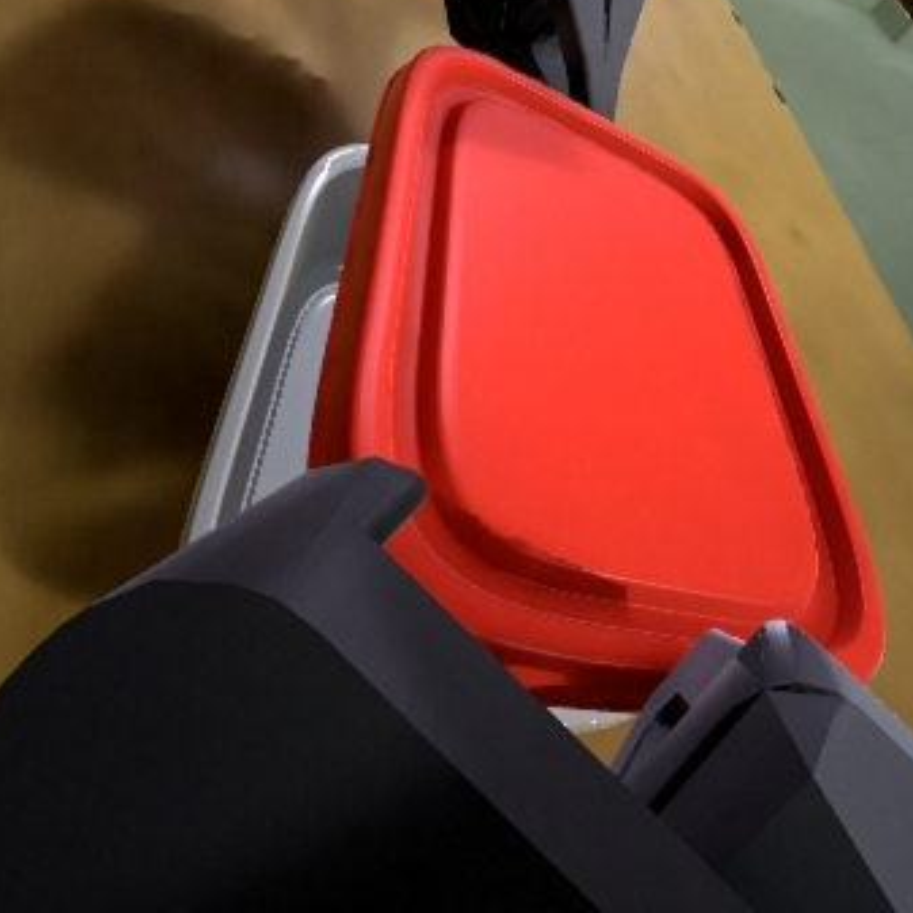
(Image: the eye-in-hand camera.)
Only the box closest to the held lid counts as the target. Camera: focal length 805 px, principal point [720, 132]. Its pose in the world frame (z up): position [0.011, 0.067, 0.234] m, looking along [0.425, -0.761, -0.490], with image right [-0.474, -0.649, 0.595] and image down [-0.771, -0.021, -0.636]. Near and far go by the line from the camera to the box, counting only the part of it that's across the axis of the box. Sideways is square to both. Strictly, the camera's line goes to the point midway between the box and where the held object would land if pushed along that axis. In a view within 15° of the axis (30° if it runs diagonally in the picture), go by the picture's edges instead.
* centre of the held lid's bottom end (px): [607, 324]
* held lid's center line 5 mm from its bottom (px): [620, 311]
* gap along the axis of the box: 50.8 mm
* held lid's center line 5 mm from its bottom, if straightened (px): [618, 313]
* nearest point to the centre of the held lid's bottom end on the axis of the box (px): [587, 282]
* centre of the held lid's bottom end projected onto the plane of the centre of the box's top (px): [503, 426]
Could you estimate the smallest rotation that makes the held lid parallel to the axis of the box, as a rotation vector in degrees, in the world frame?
[-10, -5, 0]
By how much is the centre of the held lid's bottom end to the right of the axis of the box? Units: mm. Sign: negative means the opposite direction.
10.2
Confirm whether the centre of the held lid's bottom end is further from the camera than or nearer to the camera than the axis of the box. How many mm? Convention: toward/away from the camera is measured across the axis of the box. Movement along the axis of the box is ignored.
5.2 mm nearer
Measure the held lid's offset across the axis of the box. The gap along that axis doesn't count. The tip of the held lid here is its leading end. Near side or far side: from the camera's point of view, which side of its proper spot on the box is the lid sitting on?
Near side
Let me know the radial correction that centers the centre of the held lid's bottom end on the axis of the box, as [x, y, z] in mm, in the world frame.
[11.5, 0.0, 0.0]
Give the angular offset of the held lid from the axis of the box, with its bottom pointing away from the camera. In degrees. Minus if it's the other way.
-10.6
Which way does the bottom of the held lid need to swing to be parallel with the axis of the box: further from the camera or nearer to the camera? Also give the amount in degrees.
10.6 degrees further
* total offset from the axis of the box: 11.5 mm
